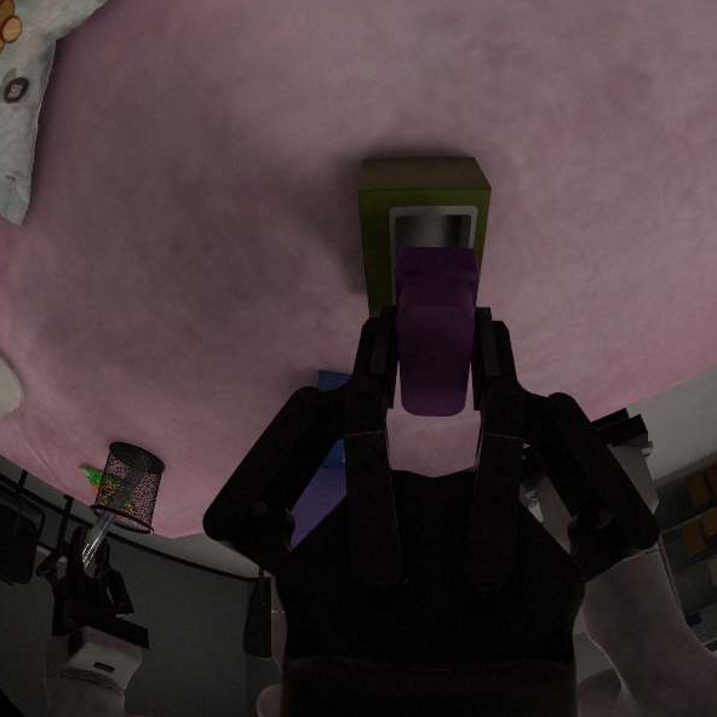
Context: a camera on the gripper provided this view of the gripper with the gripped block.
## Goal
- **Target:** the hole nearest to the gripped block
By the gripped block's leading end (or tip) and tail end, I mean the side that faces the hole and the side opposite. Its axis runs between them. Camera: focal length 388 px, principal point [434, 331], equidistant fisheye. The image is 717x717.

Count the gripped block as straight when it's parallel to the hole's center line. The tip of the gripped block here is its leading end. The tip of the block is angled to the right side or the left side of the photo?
It is angled to the right side.
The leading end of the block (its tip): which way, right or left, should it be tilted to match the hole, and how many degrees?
Left, 6°
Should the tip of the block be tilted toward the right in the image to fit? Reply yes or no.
no
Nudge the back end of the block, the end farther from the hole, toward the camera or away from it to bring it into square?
Away from it
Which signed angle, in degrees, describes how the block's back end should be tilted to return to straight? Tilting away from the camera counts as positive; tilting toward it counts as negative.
+7°
